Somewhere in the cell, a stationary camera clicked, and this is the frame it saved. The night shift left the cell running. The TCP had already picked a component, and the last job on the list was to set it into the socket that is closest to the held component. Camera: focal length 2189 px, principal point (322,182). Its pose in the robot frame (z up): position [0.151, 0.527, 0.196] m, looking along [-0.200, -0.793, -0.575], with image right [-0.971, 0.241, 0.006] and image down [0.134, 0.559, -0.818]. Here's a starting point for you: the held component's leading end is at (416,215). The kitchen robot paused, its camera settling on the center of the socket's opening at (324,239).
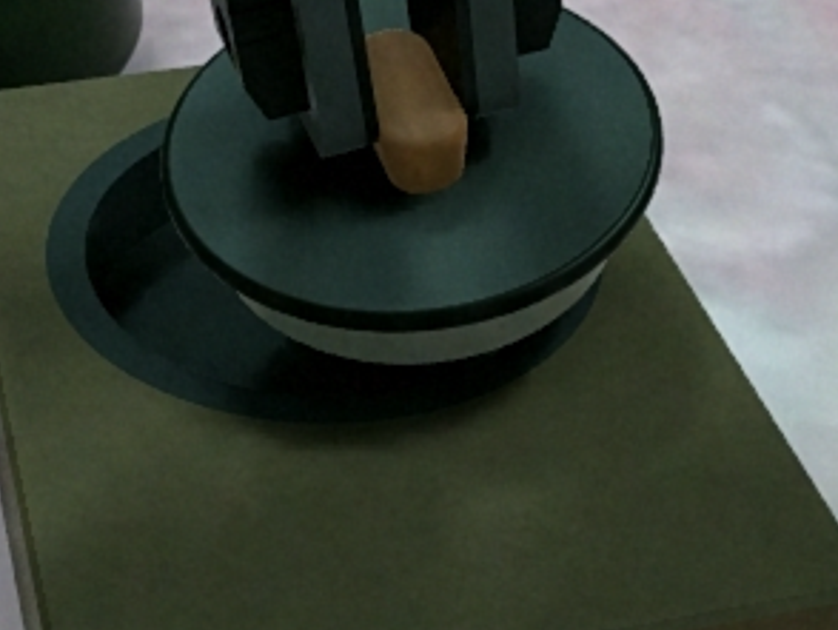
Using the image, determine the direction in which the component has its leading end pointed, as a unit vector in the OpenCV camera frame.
[0.09, 0.72, 0.69]

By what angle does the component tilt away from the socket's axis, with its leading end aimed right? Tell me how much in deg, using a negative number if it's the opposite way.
5

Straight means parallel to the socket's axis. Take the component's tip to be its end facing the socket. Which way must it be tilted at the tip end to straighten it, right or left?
left

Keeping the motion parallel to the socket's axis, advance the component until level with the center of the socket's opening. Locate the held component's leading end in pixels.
(414,260)

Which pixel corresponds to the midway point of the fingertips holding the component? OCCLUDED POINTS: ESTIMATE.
(390,44)

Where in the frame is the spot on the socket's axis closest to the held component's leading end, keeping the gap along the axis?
(325,194)

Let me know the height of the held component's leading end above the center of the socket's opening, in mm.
6.8 mm

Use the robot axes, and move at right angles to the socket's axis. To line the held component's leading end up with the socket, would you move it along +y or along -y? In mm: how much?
-y, 6.9 mm

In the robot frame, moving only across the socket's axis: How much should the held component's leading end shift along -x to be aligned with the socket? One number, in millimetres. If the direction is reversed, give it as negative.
-9.7

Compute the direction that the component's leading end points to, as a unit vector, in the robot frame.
[-0.13, -0.12, -0.98]

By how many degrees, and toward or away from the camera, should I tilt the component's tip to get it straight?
9 degrees, toward the camera.

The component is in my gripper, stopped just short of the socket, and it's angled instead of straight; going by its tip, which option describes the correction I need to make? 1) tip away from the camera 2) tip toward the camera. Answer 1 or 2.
2

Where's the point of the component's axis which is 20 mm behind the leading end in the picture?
(404,92)

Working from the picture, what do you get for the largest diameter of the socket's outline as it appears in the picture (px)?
479 px

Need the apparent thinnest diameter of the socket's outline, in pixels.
287 px

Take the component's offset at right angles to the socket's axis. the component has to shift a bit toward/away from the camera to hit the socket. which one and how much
away, 4.0 mm

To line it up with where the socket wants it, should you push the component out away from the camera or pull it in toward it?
Push out
